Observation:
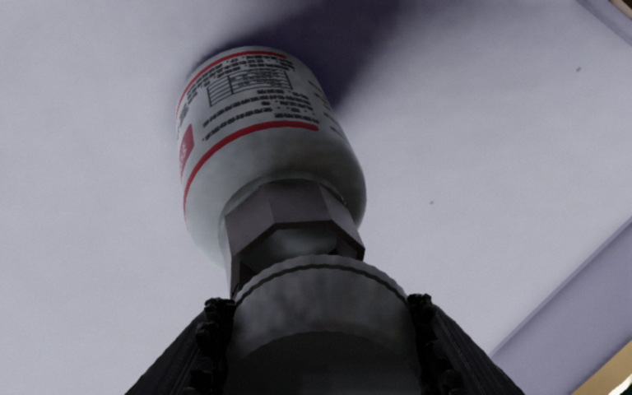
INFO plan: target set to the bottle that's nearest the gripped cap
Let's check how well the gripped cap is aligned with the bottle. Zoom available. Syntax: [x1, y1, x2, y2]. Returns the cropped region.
[150, 55, 490, 395]
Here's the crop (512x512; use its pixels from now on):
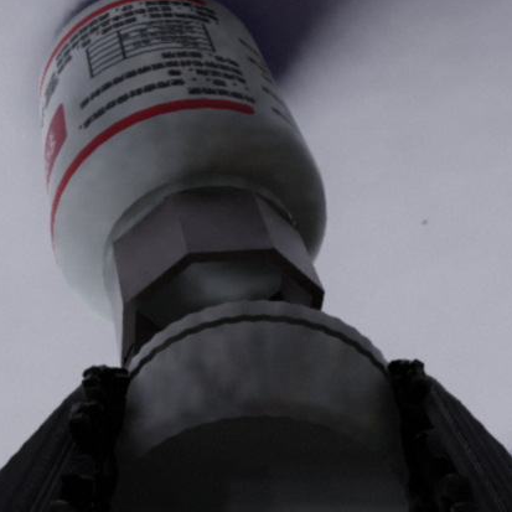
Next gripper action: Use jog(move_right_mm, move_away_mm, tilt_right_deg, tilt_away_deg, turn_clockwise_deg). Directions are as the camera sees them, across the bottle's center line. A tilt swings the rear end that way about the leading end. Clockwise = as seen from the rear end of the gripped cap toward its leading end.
jog(-1.2, -2.2, 11, 8, 0)
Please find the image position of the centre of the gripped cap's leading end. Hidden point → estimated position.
(259, 413)
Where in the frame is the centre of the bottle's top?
(222, 330)
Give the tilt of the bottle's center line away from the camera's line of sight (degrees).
44
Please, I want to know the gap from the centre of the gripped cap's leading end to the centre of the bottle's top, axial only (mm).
11
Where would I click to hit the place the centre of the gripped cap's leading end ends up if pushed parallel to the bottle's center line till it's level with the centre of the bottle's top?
(237, 340)
